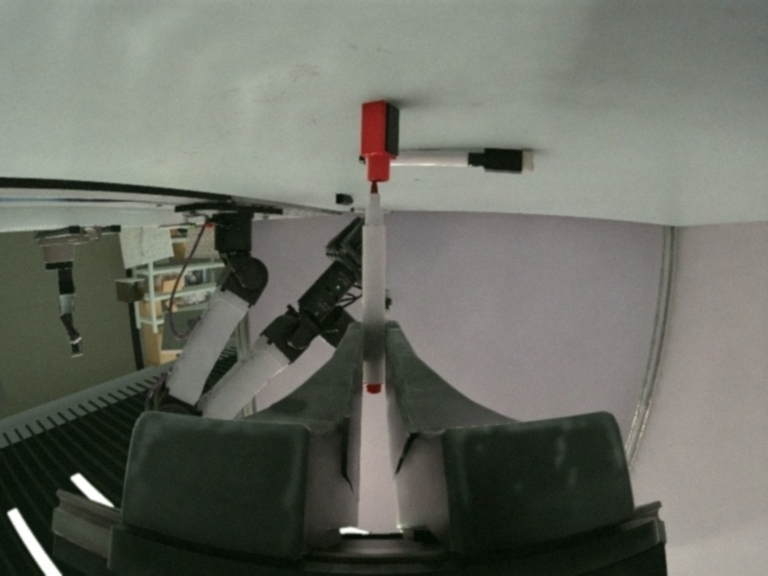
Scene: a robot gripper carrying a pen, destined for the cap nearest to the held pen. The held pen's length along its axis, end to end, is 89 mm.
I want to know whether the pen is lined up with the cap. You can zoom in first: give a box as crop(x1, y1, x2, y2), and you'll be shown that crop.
crop(320, 160, 430, 270)
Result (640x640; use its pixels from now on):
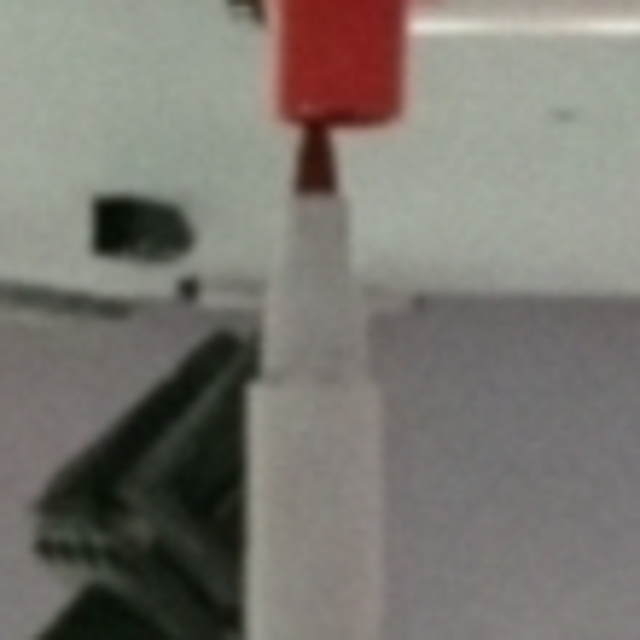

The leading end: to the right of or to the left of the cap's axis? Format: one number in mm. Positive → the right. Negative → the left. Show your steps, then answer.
Leading end at (316, 124), cap at (339, 120)
Gap along the axis ≈ 0.8 mm
Pushed straight in, it lands at (316, 113)
Its miss has a component of 23.3 px to the left
Scale that way ≈ 14.22 px/mm
Offset = 23.3 / 14.22 = 1.6 mm
Final answer: -1.6

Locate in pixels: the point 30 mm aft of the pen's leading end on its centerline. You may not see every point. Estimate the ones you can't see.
(314, 552)

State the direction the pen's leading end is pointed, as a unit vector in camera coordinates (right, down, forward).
[0.00, -0.99, -0.13]

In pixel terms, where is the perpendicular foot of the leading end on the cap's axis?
(339, 131)
